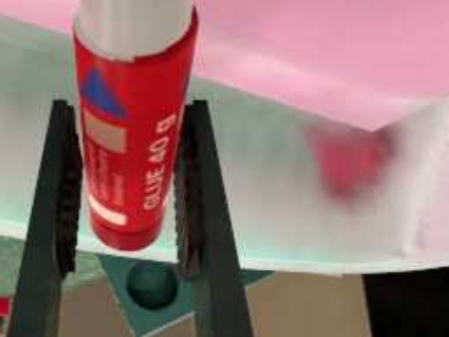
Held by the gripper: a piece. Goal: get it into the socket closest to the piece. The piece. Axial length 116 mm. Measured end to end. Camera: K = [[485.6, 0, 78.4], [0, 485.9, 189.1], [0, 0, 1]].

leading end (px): [125, 218]
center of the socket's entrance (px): [151, 282]
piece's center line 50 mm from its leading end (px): [121, 131]
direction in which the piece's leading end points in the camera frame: [0.11, 0.55, 0.83]
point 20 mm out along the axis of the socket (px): [151, 275]
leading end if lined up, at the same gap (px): [153, 230]
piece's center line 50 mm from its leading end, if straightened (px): [118, 162]
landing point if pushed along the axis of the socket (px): [133, 274]
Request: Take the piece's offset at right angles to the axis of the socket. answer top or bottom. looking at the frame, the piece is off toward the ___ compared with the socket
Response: top
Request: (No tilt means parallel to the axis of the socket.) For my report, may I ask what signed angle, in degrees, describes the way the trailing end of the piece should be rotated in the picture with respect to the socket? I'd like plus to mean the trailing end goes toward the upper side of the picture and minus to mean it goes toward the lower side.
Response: -12°
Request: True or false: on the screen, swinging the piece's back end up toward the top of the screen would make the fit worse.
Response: True
